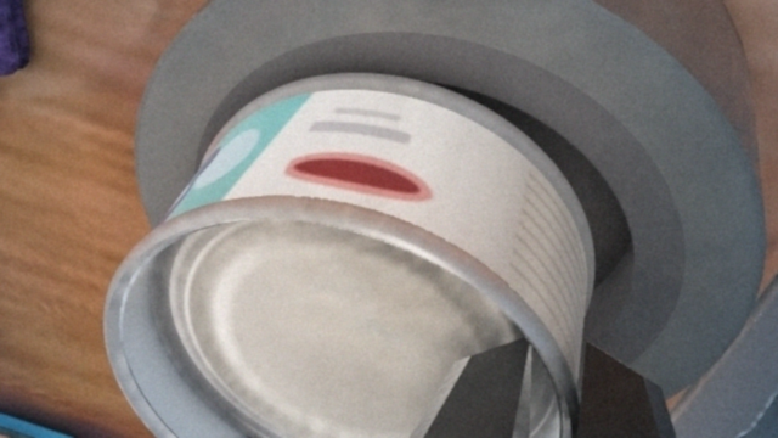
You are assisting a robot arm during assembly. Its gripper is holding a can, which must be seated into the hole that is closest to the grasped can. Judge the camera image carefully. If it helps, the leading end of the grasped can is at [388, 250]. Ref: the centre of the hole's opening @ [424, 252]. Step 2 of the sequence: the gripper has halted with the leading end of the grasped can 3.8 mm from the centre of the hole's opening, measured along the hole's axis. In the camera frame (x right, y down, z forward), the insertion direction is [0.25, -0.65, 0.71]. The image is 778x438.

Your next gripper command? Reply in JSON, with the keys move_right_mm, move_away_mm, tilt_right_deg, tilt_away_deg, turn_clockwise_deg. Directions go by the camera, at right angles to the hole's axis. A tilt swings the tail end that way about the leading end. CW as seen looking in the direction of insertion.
{"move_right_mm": 5.8, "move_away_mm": 1.5, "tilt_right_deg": 0, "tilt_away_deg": 4, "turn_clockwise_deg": 0}
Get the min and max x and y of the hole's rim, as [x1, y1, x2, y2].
[235, 79, 634, 381]
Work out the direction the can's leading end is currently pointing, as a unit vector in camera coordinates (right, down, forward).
[0.24, -0.61, 0.76]
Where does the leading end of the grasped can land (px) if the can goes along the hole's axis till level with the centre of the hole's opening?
[394, 234]
